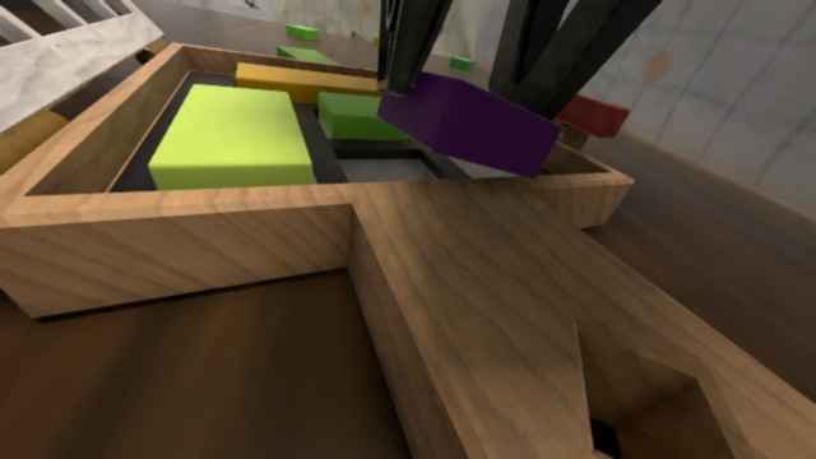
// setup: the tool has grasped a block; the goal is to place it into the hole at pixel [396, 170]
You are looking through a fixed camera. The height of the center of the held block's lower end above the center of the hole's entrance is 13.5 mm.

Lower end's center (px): (451, 147)
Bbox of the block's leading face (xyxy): [374, 116, 536, 180]
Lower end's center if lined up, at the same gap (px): (404, 121)
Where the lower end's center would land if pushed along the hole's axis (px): (437, 199)
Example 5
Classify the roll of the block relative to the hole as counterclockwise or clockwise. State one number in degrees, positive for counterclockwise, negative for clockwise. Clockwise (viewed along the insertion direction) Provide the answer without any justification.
0
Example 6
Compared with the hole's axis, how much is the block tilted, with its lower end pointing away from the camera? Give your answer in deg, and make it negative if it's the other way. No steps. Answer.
-12
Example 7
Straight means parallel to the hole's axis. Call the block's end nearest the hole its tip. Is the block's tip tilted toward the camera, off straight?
Yes.
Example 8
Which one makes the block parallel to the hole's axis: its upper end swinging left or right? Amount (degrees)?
Left, 7°
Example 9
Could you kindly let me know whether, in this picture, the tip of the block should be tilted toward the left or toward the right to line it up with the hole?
The tip should be tilted toward the right.
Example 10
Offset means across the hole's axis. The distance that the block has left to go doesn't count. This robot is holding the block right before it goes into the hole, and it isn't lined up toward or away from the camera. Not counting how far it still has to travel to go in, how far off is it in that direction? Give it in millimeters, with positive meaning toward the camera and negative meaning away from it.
+11.4 mm
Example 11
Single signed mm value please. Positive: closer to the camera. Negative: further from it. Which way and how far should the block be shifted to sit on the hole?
-11.4
